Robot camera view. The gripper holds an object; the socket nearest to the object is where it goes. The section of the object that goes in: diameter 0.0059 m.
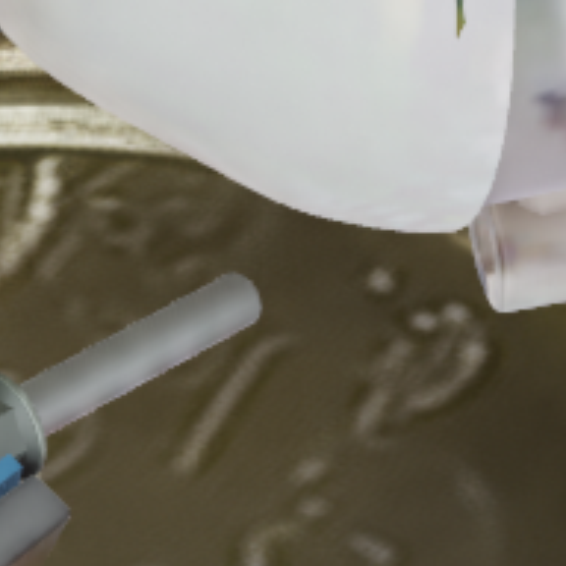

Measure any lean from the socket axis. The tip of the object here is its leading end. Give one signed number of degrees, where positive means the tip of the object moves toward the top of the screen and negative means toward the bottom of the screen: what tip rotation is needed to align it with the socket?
-14
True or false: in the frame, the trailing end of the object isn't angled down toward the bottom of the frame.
False
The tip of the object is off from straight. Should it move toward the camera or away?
toward
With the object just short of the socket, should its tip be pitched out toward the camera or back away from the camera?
Out toward the camera
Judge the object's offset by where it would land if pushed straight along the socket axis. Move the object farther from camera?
Yes
